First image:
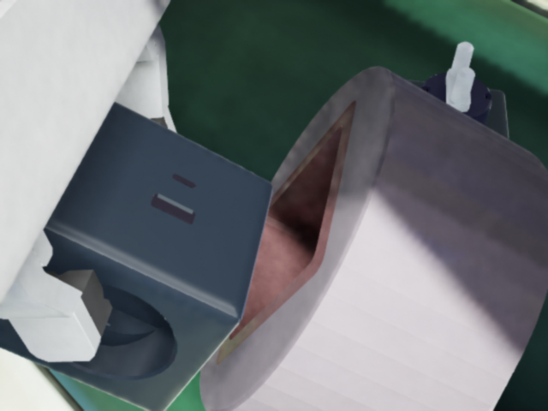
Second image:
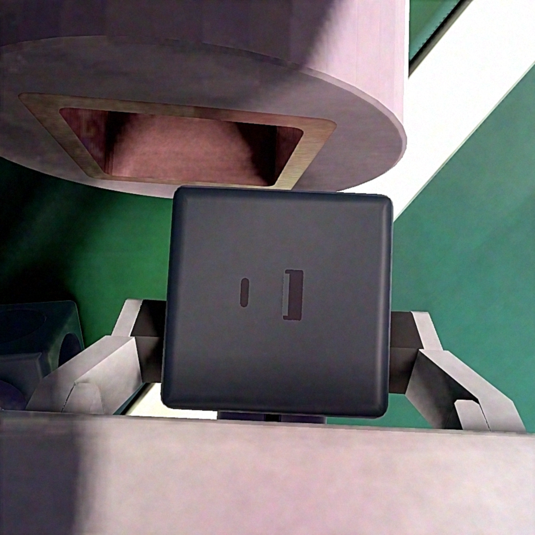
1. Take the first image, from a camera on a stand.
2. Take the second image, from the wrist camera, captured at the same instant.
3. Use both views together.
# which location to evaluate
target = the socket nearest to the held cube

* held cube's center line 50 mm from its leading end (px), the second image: (273,370)
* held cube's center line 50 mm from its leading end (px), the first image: (69,227)
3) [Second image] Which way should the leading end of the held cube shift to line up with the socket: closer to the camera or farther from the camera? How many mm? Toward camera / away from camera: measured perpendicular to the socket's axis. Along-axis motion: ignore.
closer, 9.0 mm
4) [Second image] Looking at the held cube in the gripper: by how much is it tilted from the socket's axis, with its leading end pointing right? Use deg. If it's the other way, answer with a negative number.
0
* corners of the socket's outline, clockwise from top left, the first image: (344,120), (314,259), (227,343), (264,214)
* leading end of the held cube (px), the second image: (281,207)
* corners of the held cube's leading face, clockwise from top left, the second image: (177,180), (391,190), (353,225), (205,218)
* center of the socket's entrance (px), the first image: (285,233)
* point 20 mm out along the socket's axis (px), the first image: (231,205)
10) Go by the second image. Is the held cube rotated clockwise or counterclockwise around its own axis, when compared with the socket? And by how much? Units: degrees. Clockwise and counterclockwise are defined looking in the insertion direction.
counterclockwise, 8 degrees
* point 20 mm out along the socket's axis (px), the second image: (184,223)
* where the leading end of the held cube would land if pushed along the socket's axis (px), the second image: (282,170)
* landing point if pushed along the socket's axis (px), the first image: (255,316)
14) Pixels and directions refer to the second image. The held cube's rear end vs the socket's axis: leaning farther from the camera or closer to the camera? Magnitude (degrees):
0 degrees
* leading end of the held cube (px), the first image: (222,300)
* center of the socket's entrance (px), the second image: (188,155)
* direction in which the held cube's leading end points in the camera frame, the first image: [0.87, 0.45, 0.21]
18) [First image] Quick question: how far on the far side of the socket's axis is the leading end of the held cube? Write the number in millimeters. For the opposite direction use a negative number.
-11.6
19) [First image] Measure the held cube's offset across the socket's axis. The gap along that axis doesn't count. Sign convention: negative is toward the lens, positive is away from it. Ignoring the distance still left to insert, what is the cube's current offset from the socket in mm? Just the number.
-11.6
